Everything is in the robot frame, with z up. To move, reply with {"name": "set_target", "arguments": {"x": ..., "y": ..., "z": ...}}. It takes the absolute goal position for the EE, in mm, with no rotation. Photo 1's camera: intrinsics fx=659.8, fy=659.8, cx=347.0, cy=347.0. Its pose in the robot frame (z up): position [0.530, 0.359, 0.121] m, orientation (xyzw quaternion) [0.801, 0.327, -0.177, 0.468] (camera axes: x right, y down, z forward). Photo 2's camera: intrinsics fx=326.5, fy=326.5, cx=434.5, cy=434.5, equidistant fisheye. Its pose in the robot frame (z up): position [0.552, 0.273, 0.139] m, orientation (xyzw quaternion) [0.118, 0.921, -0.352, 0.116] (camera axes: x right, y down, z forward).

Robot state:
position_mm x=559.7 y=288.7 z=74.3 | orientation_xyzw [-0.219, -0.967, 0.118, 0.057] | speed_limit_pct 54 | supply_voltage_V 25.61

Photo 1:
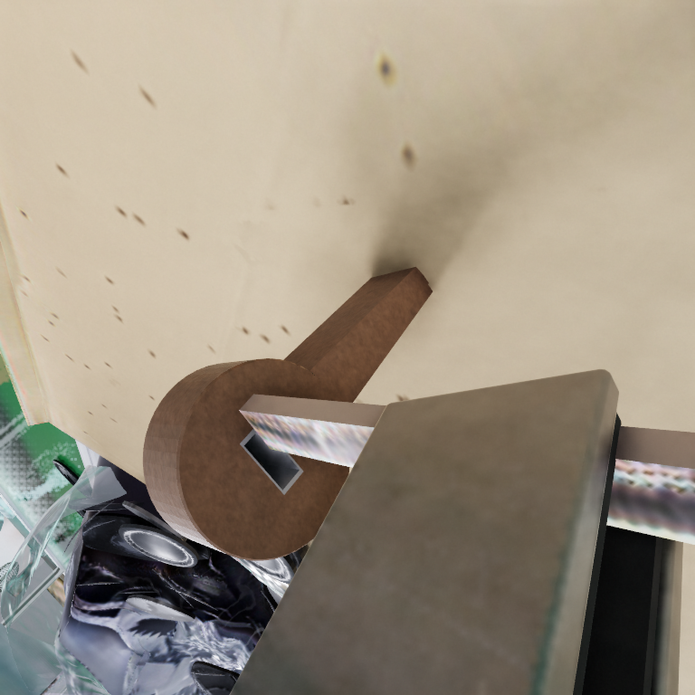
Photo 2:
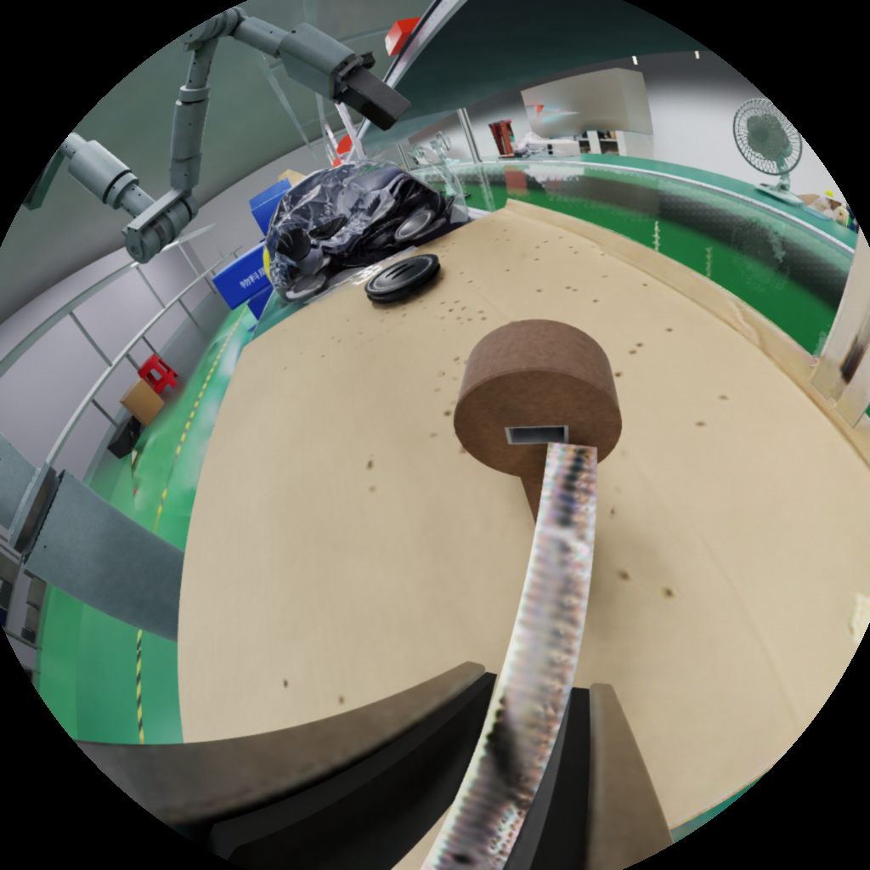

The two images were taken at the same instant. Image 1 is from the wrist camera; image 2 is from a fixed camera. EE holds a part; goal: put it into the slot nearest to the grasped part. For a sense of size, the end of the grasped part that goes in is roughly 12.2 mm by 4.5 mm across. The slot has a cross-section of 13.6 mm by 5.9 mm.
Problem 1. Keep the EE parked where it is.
{"name": "set_target", "arguments": {"x": 559.7, "y": 288.7, "z": 74.3}}
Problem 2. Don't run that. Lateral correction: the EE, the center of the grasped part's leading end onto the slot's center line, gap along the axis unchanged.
{"name": "set_target", "arguments": {"x": 568.0, "y": 285.4, "z": 76.2}}
